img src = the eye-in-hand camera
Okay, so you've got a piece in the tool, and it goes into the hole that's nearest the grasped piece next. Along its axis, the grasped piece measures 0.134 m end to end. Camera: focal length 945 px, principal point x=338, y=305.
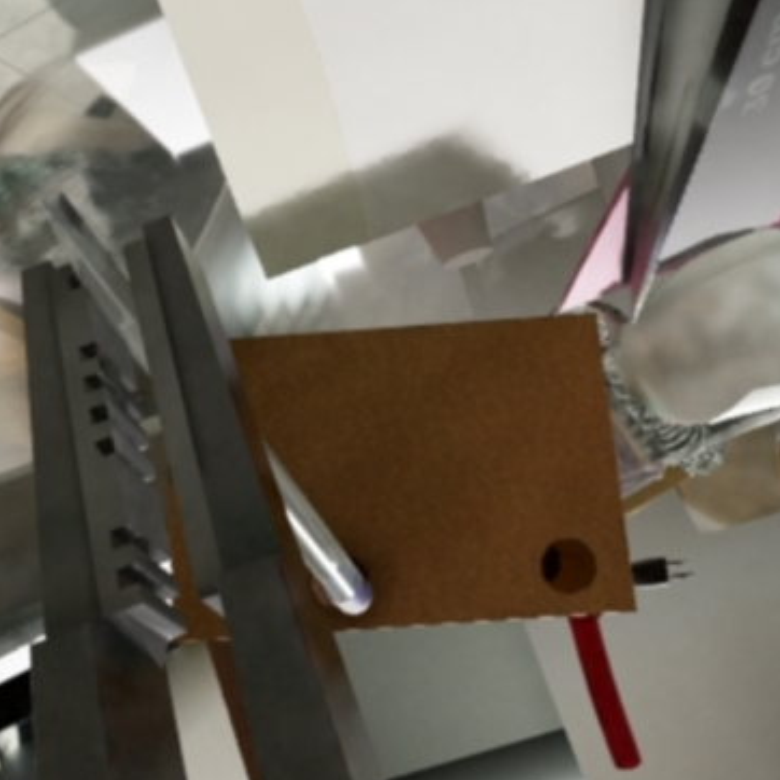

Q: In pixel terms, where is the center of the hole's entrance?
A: x=340, y=581
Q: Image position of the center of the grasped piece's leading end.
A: x=355, y=596
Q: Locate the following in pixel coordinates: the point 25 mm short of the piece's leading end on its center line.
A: x=324, y=556
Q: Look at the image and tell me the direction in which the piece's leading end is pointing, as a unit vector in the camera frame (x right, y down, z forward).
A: [0.26, 0.55, 0.79]
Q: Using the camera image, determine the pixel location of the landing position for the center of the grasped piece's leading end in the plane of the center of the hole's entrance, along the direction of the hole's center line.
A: x=355, y=595
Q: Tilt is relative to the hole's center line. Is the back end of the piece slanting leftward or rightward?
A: It slants leftward.
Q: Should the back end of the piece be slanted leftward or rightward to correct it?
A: It should be slanted rightward.
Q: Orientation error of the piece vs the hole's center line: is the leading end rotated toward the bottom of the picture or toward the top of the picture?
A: Down
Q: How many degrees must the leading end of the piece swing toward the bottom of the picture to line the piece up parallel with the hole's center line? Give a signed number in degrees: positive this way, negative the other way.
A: -20
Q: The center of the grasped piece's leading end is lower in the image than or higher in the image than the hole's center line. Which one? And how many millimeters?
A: 2.9 mm lower
